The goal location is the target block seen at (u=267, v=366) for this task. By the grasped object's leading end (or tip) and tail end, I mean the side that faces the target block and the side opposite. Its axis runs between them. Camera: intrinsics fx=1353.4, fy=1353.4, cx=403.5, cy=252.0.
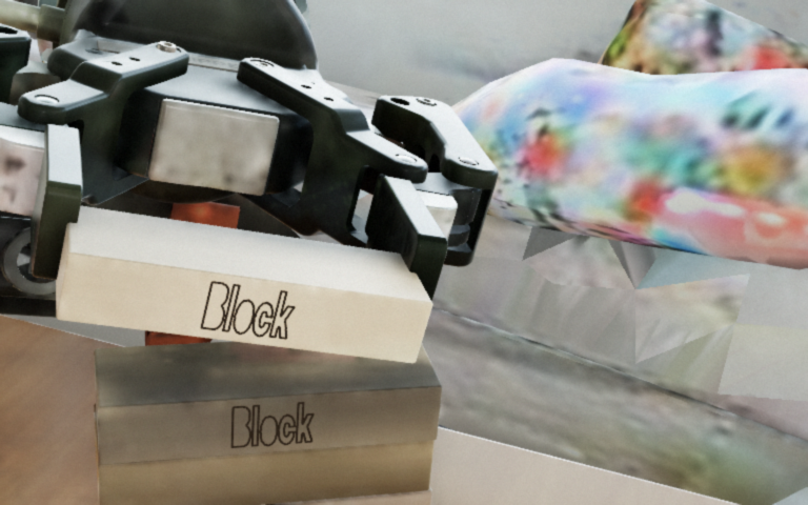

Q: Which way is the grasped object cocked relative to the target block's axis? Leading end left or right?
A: left
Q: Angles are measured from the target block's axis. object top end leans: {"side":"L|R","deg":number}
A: {"side":"R","deg":11}
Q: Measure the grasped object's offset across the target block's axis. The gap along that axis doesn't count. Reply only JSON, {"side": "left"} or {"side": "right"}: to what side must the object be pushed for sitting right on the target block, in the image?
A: {"side": "right"}
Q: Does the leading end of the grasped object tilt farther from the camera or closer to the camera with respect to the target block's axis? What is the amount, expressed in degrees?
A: 4° closer
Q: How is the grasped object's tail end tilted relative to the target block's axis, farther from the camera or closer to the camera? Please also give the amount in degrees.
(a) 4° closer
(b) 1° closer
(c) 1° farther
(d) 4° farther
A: d
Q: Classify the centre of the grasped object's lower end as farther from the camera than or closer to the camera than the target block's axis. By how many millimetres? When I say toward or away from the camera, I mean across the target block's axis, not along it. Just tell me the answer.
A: 8 mm closer
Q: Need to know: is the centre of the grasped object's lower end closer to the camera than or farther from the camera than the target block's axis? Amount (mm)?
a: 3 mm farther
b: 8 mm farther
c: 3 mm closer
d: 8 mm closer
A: d
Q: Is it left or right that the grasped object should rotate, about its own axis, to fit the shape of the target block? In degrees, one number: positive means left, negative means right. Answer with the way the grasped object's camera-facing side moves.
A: 0
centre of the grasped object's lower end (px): (236, 315)
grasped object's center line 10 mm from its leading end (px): (246, 273)
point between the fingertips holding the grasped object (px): (251, 279)
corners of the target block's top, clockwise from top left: (92, 346), (417, 329), (444, 387), (96, 409)
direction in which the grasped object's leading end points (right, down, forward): [-0.26, 0.89, 0.37]
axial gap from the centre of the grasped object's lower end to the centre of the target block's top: 18 mm
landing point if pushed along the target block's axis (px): (234, 386)
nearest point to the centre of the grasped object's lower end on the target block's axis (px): (270, 297)
